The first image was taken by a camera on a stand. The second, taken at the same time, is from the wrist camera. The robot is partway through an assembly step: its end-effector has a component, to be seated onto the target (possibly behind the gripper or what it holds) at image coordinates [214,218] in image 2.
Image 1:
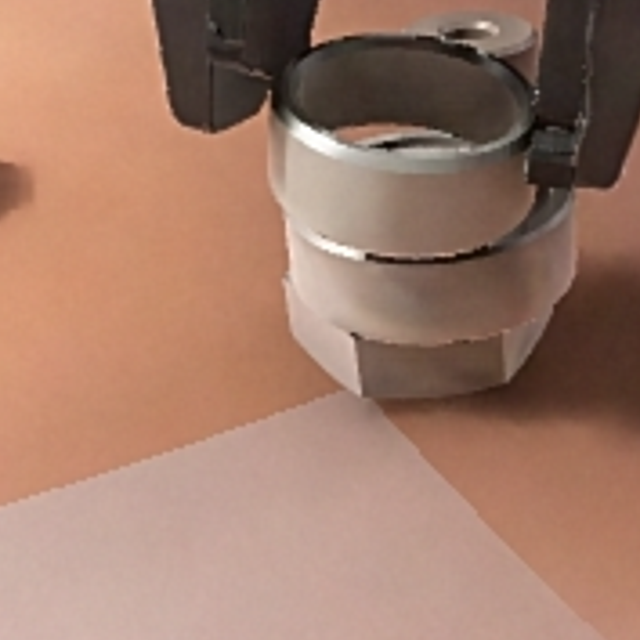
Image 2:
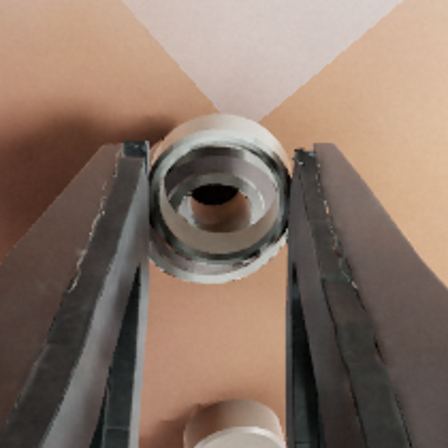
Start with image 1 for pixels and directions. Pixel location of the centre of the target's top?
[428, 183]
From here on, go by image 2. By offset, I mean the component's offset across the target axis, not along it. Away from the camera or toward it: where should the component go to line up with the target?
Away from it
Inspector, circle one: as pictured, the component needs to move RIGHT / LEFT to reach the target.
Left
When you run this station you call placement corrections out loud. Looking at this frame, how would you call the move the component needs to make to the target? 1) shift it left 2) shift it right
1
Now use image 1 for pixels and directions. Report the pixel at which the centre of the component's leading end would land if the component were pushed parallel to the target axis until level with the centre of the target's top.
[406, 233]
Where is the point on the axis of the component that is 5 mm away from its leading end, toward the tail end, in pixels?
[407, 117]
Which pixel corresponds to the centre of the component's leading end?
[401, 183]
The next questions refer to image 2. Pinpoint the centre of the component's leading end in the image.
[220, 180]
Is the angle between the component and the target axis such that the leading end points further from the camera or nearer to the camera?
Further
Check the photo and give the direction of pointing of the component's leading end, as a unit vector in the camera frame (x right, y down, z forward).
[0.03, -0.17, 0.98]
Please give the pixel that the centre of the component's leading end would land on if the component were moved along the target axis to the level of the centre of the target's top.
[216, 166]
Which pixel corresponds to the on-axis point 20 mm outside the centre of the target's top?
[239, 306]
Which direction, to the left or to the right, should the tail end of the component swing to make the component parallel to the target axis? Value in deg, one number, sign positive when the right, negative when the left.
7.9
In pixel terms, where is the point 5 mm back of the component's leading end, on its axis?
[219, 195]
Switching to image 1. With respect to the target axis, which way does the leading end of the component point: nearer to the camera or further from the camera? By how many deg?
Further, 7.7°
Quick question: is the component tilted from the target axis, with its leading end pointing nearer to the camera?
No
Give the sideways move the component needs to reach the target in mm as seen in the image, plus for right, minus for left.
+1.8 mm
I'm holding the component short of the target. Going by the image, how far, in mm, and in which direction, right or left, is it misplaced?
1.8 mm, left
